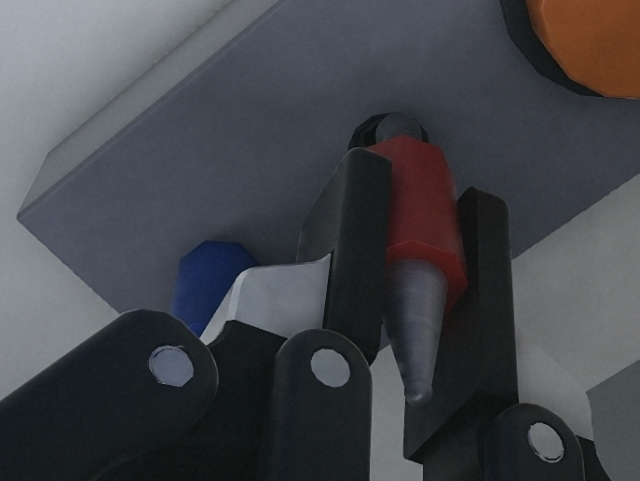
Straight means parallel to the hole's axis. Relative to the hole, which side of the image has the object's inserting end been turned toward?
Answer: Right

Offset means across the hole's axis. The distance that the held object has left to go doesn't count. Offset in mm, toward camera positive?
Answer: 6.5 mm

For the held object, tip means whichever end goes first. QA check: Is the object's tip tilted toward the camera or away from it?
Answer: The tip is tilted 7° toward the camera.

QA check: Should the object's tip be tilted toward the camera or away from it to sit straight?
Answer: The tip should be tilted 7° away from the camera.

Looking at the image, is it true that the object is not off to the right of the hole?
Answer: No
